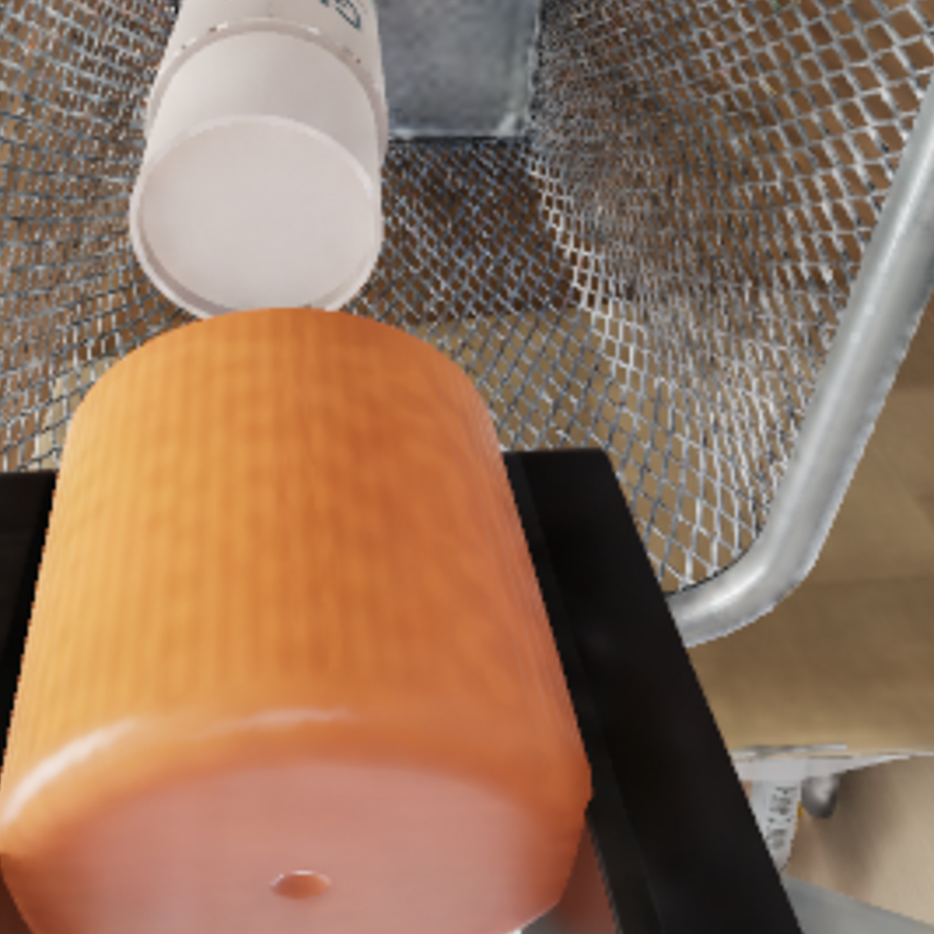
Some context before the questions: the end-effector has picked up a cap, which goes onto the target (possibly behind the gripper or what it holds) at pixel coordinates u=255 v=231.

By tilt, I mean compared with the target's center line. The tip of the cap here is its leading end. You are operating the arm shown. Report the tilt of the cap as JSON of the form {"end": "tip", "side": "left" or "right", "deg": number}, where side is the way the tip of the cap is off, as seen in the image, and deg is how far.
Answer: {"end": "tip", "side": "left", "deg": 4}
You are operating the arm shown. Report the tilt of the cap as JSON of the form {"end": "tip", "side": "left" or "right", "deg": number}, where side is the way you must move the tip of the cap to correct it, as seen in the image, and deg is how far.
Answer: {"end": "tip", "side": "right", "deg": 4}
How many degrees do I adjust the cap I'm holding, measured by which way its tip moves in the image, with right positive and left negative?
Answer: 4°
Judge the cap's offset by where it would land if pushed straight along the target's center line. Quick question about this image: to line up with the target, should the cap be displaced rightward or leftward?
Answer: It should be displaced leftward.
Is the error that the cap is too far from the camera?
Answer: No
